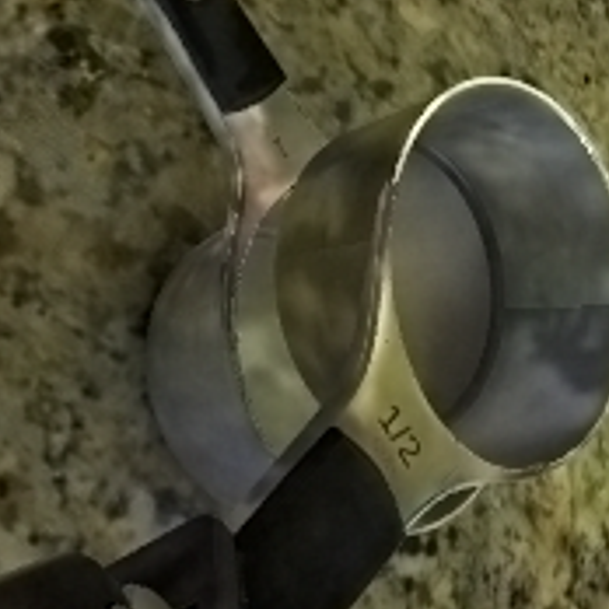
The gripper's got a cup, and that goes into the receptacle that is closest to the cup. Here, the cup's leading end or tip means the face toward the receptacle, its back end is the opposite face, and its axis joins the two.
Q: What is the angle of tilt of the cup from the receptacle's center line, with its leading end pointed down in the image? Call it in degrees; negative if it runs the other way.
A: -8
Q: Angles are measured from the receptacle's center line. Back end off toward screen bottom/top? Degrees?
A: Toward screen bottom, 8°
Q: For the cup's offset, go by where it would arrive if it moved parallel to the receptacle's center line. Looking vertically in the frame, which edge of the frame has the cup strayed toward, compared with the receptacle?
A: The top edge
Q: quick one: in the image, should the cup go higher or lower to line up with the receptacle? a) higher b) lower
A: b
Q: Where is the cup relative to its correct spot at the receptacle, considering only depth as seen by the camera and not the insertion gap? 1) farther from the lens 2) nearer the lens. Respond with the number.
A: 2
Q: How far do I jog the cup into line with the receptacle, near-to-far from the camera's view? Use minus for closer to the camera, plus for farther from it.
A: +14 mm
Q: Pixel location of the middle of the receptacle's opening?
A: x=390, y=345
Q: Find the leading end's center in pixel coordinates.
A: x=394, y=285
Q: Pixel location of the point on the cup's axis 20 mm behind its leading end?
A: x=467, y=279
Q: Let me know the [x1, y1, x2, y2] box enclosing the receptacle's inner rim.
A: [237, 169, 511, 529]
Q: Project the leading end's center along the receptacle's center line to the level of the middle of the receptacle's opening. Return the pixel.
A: x=330, y=305
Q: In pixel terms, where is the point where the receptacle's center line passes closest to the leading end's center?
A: x=455, y=330
